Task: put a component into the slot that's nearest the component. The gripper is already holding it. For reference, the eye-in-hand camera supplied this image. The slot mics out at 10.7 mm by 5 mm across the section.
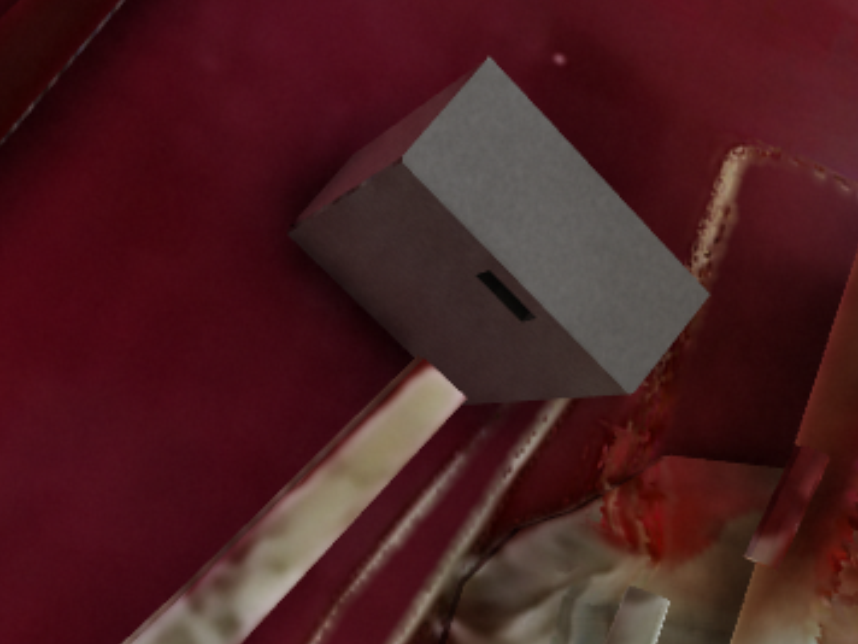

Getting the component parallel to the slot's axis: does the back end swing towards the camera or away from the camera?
Towards
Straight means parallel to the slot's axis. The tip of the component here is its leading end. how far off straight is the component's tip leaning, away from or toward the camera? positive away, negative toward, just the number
-14.5°
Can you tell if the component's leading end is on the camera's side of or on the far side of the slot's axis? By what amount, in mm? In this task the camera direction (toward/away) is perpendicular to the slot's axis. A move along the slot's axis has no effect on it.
7.1 mm to the camera's side
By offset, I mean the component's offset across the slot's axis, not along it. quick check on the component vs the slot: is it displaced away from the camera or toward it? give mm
toward the camera, 7.1 mm
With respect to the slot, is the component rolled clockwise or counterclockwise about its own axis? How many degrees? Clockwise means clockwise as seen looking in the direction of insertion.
0.8 deg clockwise
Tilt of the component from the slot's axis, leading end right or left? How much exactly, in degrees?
4.1 deg right
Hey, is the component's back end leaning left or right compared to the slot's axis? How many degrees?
4.1 deg left
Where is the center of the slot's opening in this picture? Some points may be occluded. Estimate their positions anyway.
[506, 296]
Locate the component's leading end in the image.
[442, 375]
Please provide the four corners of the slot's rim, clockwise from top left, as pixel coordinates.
[474, 274], [489, 270], [537, 318], [521, 322]
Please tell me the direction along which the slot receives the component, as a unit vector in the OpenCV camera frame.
[0.64, -0.75, 0.18]
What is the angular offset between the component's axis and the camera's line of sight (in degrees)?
86.2
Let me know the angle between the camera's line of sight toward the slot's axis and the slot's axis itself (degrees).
66.7
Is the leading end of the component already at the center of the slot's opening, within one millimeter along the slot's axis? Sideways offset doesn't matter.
No
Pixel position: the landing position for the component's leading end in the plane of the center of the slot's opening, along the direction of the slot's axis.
[519, 282]
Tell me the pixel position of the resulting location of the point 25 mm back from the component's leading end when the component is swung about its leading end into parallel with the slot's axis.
[334, 507]
